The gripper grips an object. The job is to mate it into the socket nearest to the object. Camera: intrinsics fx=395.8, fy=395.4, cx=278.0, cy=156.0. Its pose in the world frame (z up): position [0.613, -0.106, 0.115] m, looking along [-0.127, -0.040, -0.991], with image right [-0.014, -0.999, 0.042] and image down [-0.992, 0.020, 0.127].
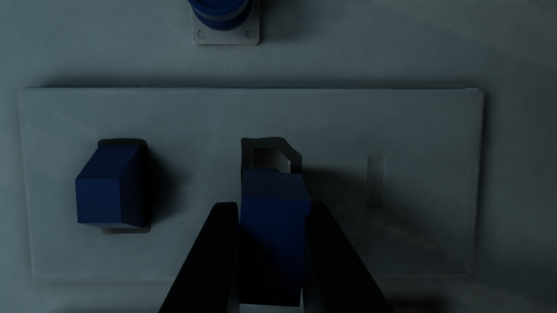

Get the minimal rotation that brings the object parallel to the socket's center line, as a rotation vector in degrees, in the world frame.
[0, 8, 0]

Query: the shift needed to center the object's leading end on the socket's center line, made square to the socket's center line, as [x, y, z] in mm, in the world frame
[3.0, -1.3, 0.0]

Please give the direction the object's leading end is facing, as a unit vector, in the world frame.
[0.13, 0.00, -0.99]

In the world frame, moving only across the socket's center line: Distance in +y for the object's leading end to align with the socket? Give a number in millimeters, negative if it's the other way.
-1.3

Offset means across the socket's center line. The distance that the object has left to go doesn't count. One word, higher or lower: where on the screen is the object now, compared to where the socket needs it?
lower

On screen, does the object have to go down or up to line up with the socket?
Up

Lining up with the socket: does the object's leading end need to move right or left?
right

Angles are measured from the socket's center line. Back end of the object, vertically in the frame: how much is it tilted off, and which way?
8°, down

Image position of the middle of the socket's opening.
(271, 183)

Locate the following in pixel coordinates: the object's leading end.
(266, 200)

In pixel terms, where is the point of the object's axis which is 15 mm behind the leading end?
(267, 227)

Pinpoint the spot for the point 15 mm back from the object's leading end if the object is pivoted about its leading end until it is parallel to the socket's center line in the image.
(267, 218)

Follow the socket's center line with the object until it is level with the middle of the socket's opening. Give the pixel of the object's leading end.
(266, 194)
